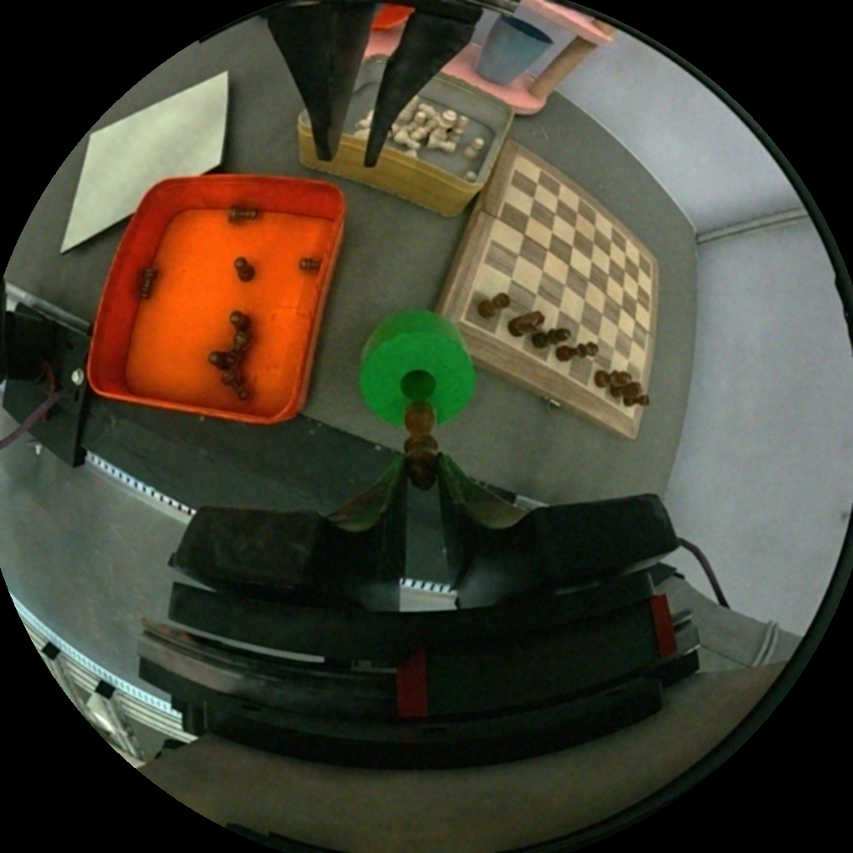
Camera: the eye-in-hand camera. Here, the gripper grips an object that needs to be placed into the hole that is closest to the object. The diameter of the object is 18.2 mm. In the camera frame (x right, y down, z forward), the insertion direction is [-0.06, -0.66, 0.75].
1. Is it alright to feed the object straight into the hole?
No. Swing the object's back end 4 degrees further from the camera, pivoting on its leading end. Move the object 8.7 mm nearer to the camera. Then slide it straight in.
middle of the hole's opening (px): (418,385)
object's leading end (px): (419,412)
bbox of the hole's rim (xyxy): [400, 369, 436, 399]
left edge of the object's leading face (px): (403,413)
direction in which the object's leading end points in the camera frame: [-0.04, -0.60, 0.80]
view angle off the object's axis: 35 degrees
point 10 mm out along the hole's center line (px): (418,395)
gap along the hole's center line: 15.2 mm
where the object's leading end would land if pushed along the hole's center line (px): (418,397)
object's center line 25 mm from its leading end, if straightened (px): (421,443)
